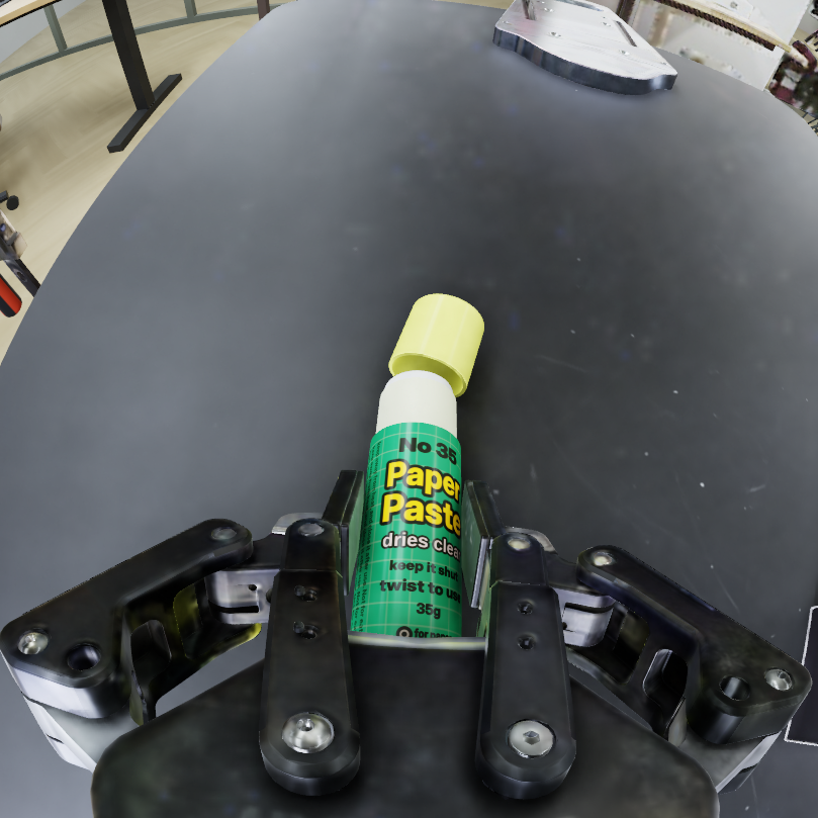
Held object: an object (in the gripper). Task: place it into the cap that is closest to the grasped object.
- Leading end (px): (418, 393)
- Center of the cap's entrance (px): (427, 377)
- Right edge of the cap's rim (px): (462, 390)
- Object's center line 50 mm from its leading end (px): (411, 519)
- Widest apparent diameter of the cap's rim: 73 px
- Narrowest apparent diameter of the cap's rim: 35 px
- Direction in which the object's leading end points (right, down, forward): [0.03, -0.79, 0.62]
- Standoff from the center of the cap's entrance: 8.6 mm
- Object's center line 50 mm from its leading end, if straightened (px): (371, 523)
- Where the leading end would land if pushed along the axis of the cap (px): (425, 373)

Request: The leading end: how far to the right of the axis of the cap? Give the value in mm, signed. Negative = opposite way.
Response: -1.0

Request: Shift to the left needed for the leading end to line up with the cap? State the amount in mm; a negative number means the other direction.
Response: -1.0

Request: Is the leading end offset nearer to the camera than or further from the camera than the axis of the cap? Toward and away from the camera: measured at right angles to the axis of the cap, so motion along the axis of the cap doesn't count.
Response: Nearer

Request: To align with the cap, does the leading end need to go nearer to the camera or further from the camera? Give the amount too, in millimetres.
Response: Further, 2.6 mm

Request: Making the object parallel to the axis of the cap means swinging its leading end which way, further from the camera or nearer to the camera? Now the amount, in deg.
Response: Nearer, 16°

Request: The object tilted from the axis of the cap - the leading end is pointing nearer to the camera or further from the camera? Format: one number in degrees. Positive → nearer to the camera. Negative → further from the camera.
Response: -16
